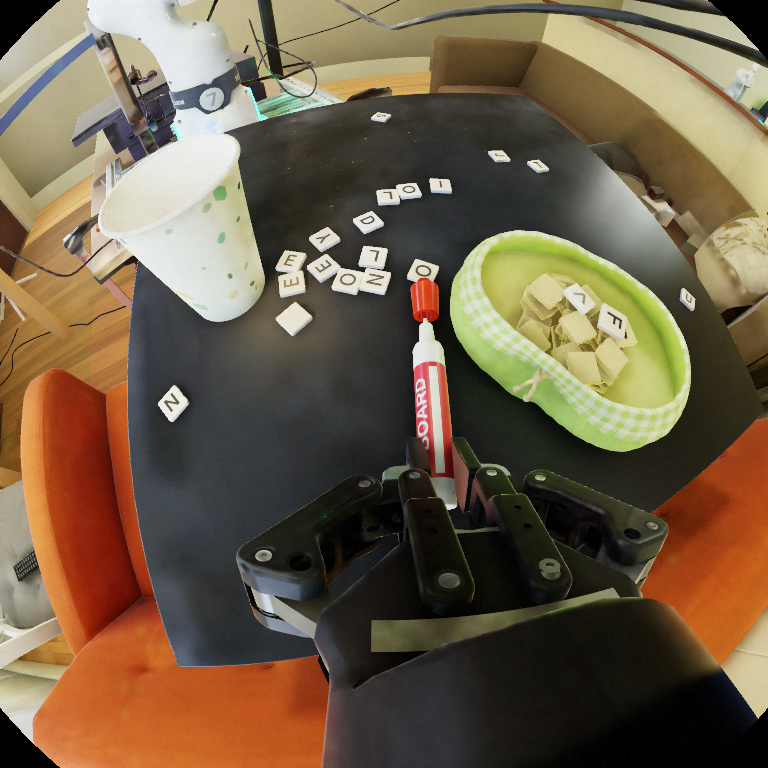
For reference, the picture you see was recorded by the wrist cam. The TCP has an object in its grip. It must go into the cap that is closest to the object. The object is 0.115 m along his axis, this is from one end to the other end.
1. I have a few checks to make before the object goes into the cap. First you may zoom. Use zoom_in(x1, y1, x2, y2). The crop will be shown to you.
zoom_in(380, 280, 480, 380)
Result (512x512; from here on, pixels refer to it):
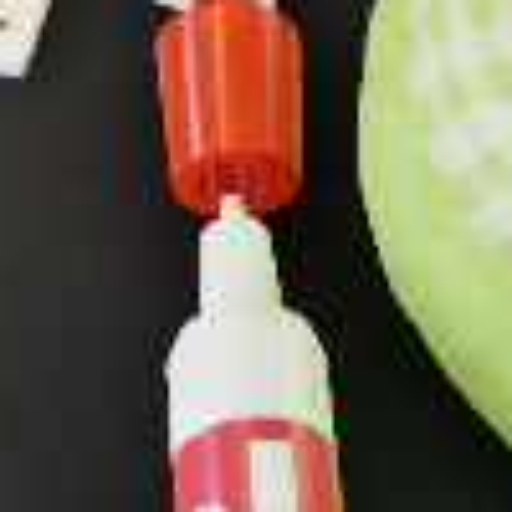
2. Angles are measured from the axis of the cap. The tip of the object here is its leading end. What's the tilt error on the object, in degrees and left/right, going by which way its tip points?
1.5° left
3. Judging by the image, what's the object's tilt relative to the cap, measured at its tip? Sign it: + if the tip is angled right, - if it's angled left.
-1.5°
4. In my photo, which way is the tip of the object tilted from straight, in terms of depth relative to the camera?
Away from the camera
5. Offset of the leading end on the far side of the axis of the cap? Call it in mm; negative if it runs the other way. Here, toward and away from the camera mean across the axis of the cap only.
-4.5
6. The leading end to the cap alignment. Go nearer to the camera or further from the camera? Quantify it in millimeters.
further, 4.5 mm
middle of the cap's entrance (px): (236, 185)
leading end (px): (231, 198)
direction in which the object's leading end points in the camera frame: [0.00, -0.86, 0.51]
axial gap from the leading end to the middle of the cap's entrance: 4.6 mm
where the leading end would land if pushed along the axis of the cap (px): (229, 166)
